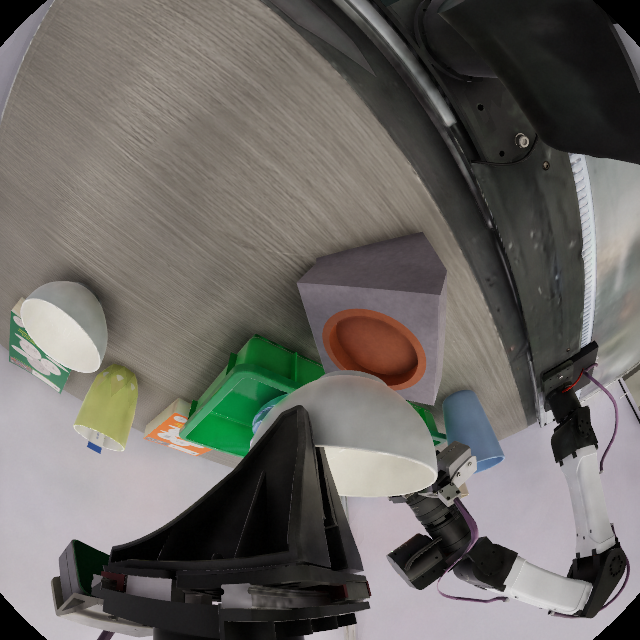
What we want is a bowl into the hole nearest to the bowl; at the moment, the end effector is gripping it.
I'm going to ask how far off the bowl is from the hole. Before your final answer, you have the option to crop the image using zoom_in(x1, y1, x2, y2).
zoom_in(210, 260, 500, 550)
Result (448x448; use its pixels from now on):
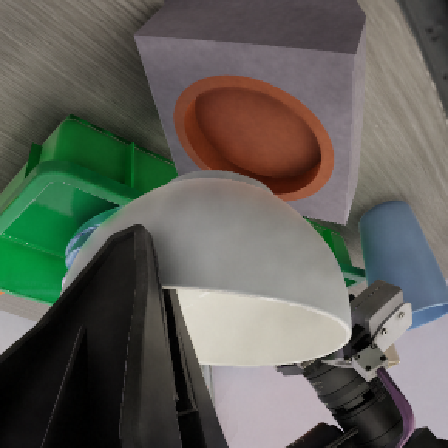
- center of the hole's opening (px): (250, 145)
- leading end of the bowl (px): (219, 202)
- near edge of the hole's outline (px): (274, 97)
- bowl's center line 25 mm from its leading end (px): (213, 249)
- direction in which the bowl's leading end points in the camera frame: [0.17, -0.70, 0.70]
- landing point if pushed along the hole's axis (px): (249, 145)

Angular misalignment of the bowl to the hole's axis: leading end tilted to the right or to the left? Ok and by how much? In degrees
left, 18.3°
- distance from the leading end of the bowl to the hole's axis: 0.1 mm
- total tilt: 18.4°
